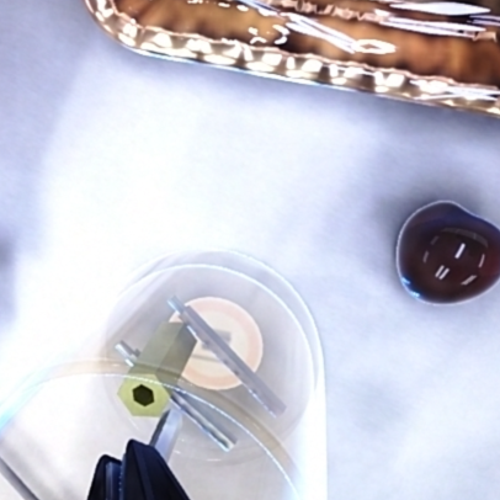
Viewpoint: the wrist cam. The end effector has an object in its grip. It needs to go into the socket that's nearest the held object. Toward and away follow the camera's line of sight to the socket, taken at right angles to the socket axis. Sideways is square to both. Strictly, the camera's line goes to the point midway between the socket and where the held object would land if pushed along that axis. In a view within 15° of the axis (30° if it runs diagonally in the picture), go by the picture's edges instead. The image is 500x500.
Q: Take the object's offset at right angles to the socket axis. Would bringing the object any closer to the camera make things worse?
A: Yes

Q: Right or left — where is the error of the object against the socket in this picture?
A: Right

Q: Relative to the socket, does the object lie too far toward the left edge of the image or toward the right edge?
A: It lies too far toward the right edge.

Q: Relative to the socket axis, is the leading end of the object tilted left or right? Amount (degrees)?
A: left, 1 degree

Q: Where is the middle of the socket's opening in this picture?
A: (143, 395)

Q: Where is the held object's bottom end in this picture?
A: (172, 418)

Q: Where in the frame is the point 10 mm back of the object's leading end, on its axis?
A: (162, 441)

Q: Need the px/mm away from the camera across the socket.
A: 3.2

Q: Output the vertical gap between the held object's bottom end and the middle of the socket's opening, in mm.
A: 10.8 mm

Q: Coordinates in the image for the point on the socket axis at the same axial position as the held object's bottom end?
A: (130, 416)

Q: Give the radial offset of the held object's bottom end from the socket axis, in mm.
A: 10.8 mm
